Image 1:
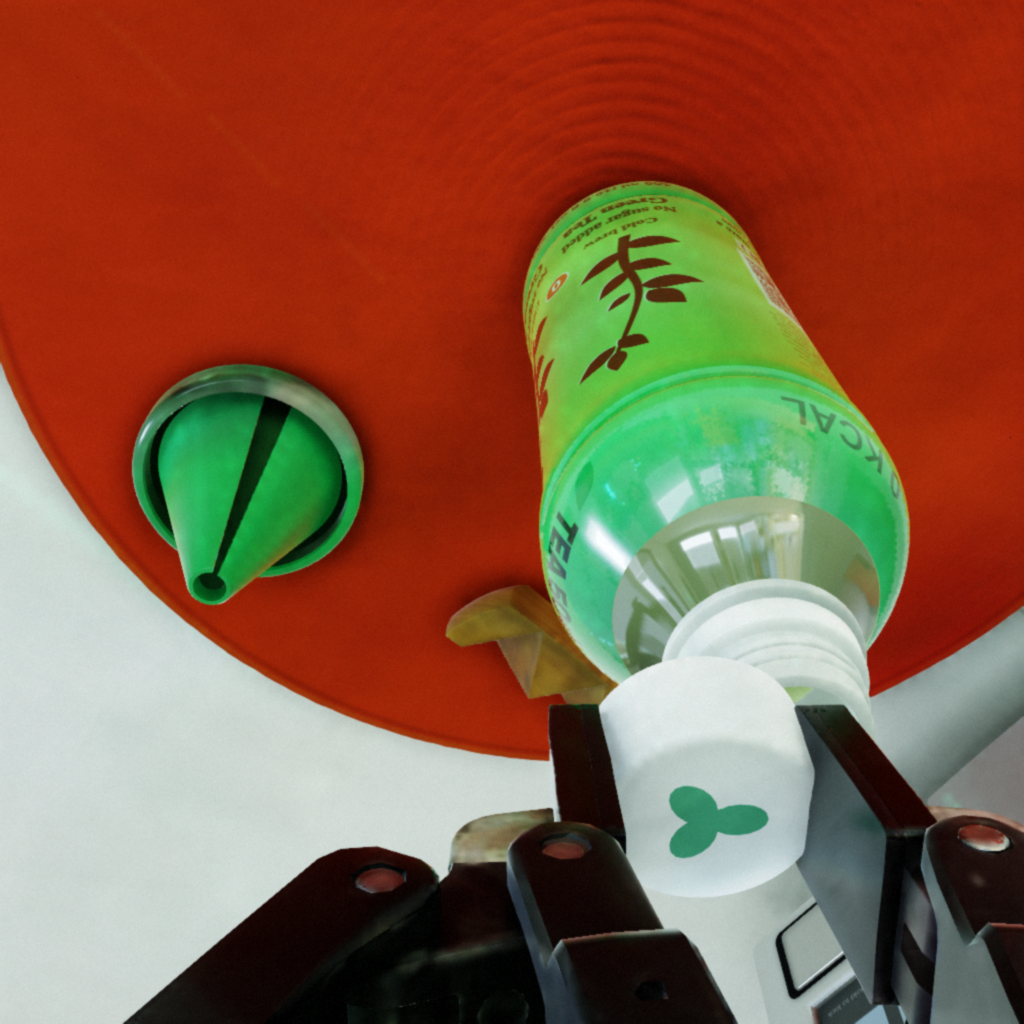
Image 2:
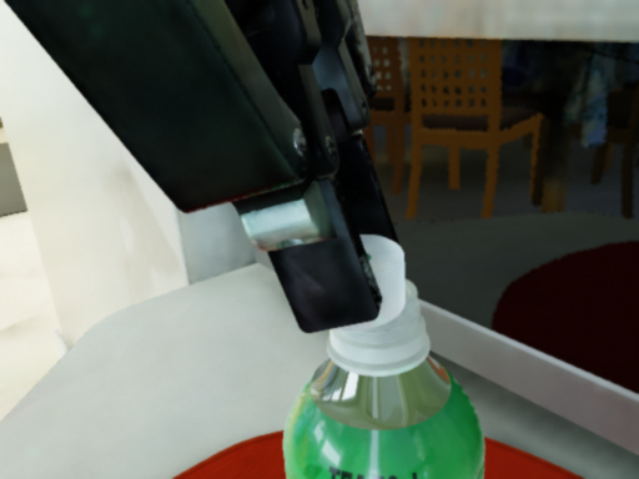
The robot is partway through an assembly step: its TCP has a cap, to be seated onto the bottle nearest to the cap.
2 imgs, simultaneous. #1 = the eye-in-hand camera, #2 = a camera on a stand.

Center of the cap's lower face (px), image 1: (691,738)
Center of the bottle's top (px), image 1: (789,744)
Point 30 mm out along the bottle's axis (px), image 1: (841,902)
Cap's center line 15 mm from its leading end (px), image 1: (709,814)
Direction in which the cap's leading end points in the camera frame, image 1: [-0.02, -0.51, 0.86]
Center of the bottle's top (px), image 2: (375,291)
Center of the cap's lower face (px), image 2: (351,304)
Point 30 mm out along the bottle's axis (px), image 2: (372,198)
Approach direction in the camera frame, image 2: [0.07, 0.92, 0.39]
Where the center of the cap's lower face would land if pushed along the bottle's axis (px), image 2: (351,315)
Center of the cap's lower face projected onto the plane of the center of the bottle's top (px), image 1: (688,722)
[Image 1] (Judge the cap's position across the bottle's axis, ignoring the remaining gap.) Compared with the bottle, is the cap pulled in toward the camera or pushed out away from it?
Pulled in
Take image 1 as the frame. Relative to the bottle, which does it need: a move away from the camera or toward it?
away
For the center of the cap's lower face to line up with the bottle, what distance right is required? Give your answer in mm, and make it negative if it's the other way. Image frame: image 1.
+13.2
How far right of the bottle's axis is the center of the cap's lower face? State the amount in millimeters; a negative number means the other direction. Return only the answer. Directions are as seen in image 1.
-13.2
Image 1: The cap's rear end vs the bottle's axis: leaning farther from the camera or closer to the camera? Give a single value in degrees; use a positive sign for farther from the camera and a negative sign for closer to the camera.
+1
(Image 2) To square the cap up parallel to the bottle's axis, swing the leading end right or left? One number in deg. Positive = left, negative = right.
-1
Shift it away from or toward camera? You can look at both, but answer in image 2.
Away
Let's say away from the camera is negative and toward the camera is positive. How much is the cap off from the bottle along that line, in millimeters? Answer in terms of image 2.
+14.0 mm
